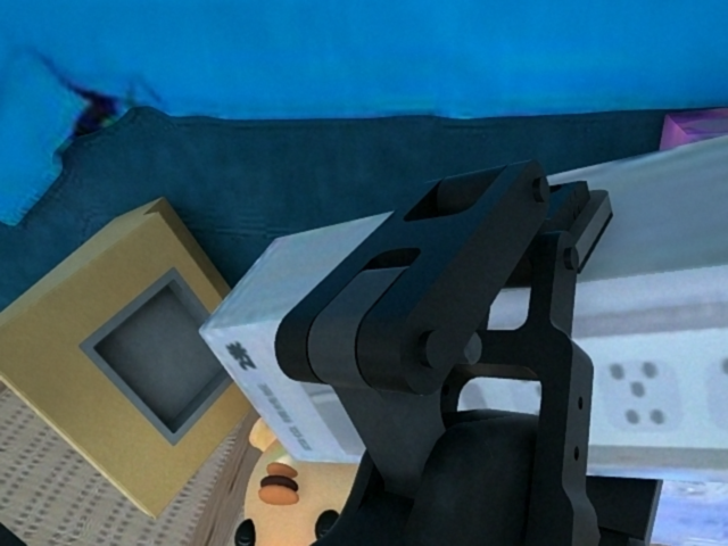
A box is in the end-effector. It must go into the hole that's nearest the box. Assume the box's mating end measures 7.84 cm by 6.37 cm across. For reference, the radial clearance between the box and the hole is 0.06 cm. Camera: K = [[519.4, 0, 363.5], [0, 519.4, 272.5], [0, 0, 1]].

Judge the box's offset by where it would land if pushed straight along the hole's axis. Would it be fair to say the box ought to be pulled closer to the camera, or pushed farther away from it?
pushed

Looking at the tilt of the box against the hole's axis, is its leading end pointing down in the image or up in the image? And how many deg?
9.6° down

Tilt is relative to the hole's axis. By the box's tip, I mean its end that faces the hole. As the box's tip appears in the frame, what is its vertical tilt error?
Tip tilted down
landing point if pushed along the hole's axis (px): (149,331)
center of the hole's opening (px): (173,356)

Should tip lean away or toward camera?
away

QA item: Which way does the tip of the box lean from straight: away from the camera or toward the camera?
The tip leans 10.9° toward the camera.
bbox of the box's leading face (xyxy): [195, 238, 344, 461]
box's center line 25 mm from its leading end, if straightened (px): (320,352)
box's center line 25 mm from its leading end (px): (328,343)
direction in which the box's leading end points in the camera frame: [-0.85, 0.14, 0.51]
